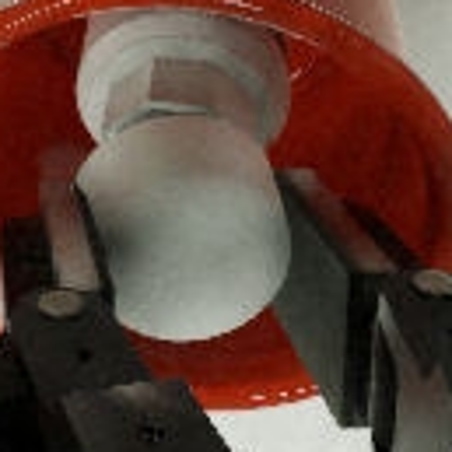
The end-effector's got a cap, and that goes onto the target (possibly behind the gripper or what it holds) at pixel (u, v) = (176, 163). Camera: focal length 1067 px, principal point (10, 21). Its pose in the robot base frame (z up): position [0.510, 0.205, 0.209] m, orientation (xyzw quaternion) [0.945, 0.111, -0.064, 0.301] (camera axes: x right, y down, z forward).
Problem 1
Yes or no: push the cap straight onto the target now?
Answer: No. Tilt the cap's tail end 14° to the left and 7° further from the camera, pivoting on its leading end. Move the cap 1.6 mm further from the camera. Then guide it straight on.

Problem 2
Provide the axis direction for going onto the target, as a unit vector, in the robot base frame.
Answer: [0.00, 0.00, -1.00]

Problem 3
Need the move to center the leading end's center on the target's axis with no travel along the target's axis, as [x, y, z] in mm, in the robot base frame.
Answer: [0.4, -1.5, 0.0]

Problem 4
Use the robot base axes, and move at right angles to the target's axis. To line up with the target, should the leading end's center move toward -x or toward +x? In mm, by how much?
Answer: +x, 0.4 mm

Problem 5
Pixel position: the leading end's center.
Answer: (171, 201)

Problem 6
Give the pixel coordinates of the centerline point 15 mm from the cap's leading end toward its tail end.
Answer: (191, 266)

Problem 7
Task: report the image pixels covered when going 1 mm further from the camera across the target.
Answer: 4.6

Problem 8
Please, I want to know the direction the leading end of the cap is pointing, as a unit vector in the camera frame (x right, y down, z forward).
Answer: [-0.06, -0.46, 0.88]

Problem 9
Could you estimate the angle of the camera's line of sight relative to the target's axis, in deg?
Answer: 41°

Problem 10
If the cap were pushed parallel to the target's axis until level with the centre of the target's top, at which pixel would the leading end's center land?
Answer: (176, 156)
